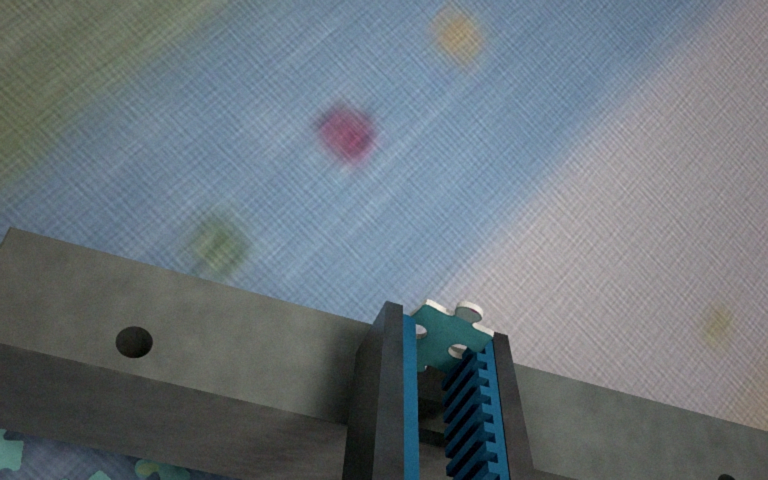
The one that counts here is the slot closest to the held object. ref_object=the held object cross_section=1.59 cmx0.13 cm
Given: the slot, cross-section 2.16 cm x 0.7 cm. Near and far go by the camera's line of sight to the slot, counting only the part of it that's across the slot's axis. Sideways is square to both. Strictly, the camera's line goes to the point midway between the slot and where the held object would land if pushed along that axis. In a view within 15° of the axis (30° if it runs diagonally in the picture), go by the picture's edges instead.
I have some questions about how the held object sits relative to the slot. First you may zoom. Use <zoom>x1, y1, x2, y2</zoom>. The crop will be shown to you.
<zoom>230, 160, 550, 480</zoom>
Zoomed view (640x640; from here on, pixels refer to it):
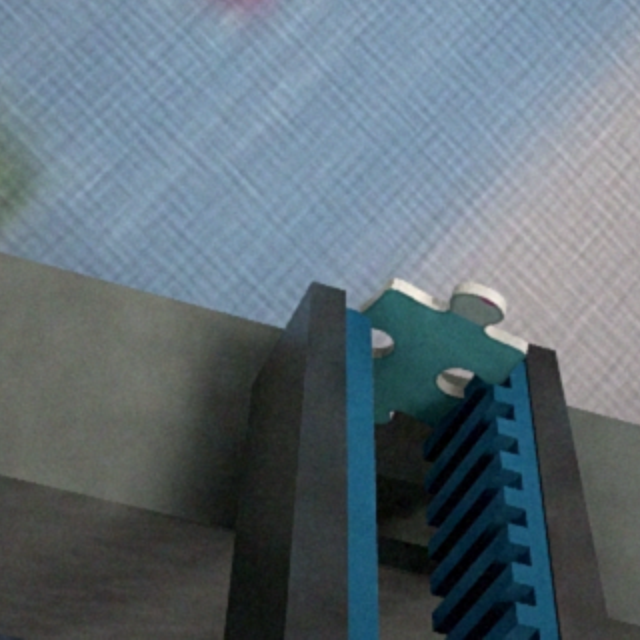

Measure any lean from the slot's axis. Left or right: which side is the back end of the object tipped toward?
Right

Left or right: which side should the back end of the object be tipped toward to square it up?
Left
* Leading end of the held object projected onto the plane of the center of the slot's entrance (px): (349, 427)
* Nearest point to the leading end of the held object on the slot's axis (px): (477, 512)

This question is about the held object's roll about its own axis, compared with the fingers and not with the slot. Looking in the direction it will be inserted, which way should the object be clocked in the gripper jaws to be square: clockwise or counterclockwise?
Counterclockwise

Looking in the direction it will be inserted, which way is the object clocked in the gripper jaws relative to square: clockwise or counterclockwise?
Clockwise

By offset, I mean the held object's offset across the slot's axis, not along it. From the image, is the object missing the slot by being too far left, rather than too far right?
Yes
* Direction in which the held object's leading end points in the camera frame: [-0.36, 0.51, 0.78]
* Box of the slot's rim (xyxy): [368, 472, 553, 577]
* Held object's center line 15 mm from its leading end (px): (420, 355)
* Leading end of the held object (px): (361, 413)
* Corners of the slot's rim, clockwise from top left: (371, 472), (551, 517), (553, 577), (368, 532)

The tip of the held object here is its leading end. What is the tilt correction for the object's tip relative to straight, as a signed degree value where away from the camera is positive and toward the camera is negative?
-2°

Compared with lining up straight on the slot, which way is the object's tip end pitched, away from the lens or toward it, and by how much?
Away from the lens, 2°
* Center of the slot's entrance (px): (462, 525)

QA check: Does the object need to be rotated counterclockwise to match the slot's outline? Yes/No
Yes

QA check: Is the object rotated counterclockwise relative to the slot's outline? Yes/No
No
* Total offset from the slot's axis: 16 mm
